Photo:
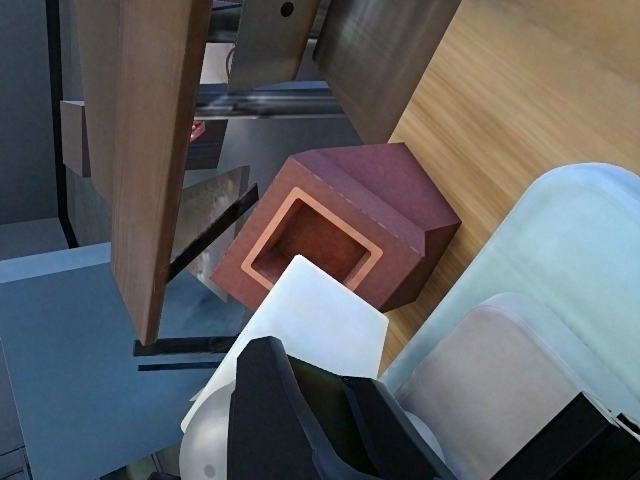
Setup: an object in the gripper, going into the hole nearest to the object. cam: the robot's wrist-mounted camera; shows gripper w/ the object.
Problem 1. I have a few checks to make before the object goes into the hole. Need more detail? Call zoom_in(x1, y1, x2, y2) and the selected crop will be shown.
zoom_in(200, 150, 500, 450)
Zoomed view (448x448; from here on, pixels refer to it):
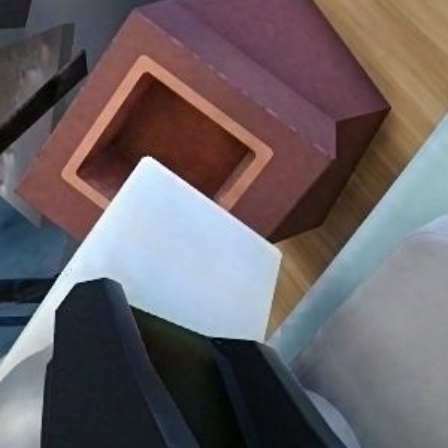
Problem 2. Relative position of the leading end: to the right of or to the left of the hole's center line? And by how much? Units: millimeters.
Right, 10.4 mm
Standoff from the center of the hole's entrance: 38.0 mm
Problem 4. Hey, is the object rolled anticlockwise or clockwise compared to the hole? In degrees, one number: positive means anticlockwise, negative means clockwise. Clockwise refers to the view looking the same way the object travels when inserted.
1
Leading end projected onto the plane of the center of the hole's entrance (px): (200, 204)
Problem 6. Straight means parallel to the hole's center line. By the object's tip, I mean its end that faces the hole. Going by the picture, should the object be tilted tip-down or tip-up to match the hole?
tip-up
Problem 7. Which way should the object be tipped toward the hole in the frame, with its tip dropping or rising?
rising
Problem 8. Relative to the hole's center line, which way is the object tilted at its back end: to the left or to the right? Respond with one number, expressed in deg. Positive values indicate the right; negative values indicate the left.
4
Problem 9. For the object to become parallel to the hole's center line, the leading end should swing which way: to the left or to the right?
Right
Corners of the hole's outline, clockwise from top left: (145, 69), (258, 154), (179, 254), (73, 174)
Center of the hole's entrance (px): (162, 164)
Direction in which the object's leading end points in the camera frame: [0.14, -0.16, 0.98]
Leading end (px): (168, 264)
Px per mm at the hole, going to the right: 3.6
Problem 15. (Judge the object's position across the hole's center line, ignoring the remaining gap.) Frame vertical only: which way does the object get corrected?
Toward the top
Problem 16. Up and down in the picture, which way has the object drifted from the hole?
Down
